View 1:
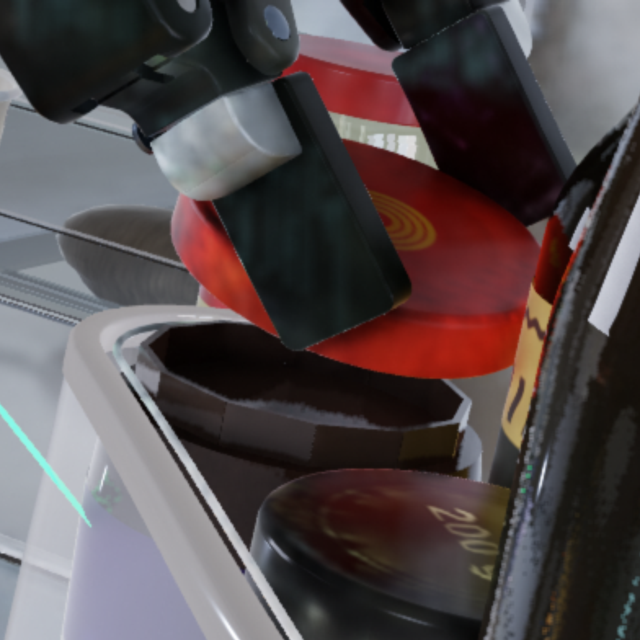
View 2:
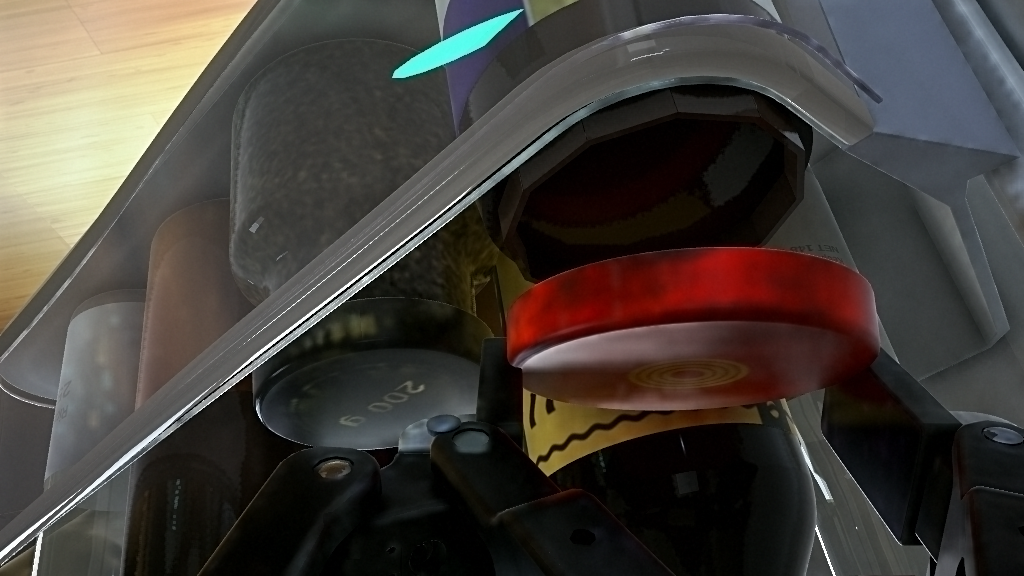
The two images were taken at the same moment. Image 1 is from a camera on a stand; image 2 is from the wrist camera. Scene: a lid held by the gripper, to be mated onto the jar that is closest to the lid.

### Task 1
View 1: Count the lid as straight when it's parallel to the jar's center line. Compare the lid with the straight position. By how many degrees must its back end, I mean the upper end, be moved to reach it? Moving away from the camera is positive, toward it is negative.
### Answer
+12.7°
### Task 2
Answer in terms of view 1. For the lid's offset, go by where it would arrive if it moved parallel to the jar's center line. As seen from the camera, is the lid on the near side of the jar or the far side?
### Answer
near
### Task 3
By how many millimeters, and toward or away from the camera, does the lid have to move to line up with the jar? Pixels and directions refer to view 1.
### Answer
0.9 mm away from the camera.
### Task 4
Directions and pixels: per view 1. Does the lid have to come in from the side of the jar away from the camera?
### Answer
No
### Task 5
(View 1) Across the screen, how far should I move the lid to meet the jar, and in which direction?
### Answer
4.3 mm to the left
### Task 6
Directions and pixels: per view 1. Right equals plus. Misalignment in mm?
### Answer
4.3 mm
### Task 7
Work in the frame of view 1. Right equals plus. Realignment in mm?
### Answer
-4.3 mm
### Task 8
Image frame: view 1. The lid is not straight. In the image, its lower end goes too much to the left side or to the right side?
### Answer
left
